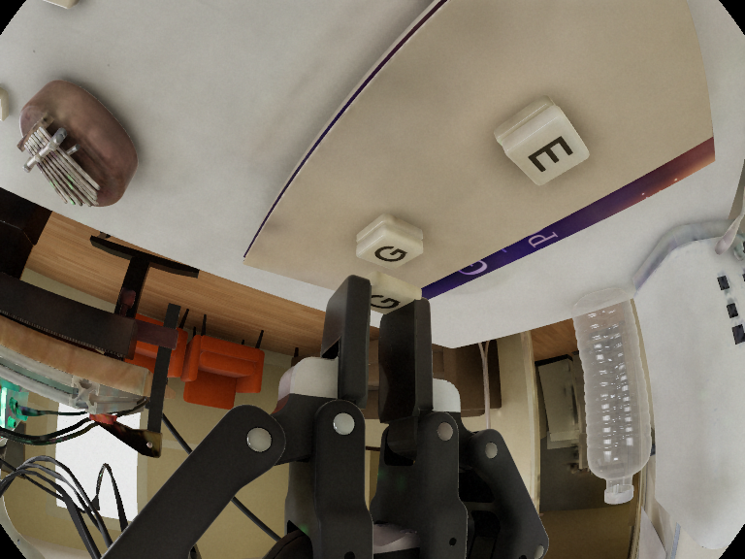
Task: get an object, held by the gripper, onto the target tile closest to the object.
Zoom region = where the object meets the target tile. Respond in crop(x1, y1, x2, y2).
crop(300, 180, 440, 320)
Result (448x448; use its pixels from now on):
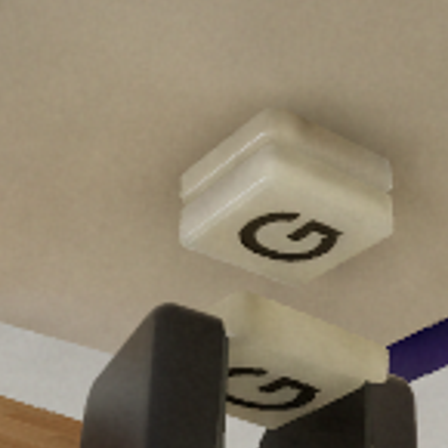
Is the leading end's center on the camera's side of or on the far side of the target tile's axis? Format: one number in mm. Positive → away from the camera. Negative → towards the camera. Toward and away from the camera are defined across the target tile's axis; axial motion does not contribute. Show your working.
Leading end at (266, 347), target tile at (286, 240)
Gap along the axis ≈ 17.0 mm
Pushed straight on, it lands at (266, 210)
Its miss has a component of 29.6 px towards the camera
Scale that way ≈ 4.48 px/mm
Offset = 29.6 / 4.48 = 6.6 mm
Final answer: -6.6
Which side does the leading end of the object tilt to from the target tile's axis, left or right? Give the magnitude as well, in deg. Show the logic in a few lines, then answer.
Leading end at (266, 347)
10 mm back along its center line: (256, 436)
If it were straight, that would be at (265, 437)
The difference has a component of 8.4 px left
At about 9.88 px/mm, that's 8.4 / 9.88 = 0.9 mm
Its back end leans asin(0.9 / 10) = 5° that way, so its leading end points right
Final answer: Right, 5°
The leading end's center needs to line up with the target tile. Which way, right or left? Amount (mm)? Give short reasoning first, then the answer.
Leading end at (266, 347), target tile at (286, 240)
Gap along the axis ≈ 17.0 mm
Pushed straight on, it lands at (266, 210)
Its miss has a component of 19.3 px left
Scale that way ≈ 8.61 px/mm
Offset = 19.3 / 8.61 = 2.2 mm
Final answer: Right, 2.2 mm
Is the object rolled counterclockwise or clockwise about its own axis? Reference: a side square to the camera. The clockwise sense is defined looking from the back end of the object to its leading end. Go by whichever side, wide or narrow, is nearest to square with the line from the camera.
Clockwise
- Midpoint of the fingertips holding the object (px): (250, 381)
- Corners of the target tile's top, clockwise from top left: (173, 247), (272, 175), (401, 233), (297, 292)
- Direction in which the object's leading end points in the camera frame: [0.11, -0.89, 0.43]
